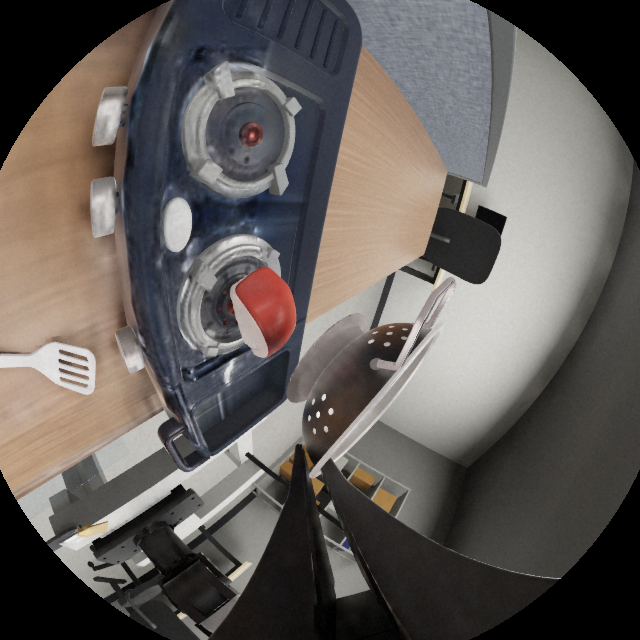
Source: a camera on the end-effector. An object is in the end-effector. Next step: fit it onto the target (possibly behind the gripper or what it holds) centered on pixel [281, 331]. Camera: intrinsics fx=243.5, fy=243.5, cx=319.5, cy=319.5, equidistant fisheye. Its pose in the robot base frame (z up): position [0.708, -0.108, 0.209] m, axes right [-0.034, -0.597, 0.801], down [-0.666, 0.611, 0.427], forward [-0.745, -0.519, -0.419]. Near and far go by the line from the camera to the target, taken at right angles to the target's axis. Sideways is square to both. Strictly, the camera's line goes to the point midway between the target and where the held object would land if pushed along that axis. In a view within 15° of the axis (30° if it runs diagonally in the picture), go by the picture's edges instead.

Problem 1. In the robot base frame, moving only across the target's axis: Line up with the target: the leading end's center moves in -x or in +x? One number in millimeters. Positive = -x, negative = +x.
-7.2
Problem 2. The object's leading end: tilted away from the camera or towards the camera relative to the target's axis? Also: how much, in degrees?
1.8° away
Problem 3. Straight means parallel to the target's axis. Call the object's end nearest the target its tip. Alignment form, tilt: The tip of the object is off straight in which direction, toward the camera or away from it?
The tip is off straight by 1.8° away from the camera.
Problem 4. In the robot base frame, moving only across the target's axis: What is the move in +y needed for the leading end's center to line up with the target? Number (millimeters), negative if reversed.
3.6
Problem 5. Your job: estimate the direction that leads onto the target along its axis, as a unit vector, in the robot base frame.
[0.00, 0.00, -1.00]
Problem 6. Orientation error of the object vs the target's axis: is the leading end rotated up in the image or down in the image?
up
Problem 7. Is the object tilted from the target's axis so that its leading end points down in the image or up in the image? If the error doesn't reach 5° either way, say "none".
up
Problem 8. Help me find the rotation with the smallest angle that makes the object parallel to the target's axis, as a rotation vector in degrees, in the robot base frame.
[9, 3, 0]
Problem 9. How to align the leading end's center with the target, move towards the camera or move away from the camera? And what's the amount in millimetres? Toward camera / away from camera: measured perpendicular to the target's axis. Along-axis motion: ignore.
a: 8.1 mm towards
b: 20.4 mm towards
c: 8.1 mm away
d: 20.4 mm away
a
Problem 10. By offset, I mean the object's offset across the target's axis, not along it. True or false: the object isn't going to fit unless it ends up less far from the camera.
True
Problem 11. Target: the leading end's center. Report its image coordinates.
(329, 360)
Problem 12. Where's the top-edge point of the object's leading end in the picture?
(364, 316)
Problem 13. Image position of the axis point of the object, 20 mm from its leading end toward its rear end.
(356, 383)
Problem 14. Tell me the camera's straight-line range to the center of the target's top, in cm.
13.6 cm
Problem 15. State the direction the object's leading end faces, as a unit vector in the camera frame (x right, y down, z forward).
[-0.70, -0.55, 0.46]
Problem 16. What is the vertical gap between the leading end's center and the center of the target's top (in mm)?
29.6
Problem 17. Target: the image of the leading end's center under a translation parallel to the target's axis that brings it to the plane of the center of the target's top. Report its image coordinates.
(287, 335)
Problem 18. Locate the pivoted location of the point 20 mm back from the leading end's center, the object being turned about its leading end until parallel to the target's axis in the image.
(360, 378)
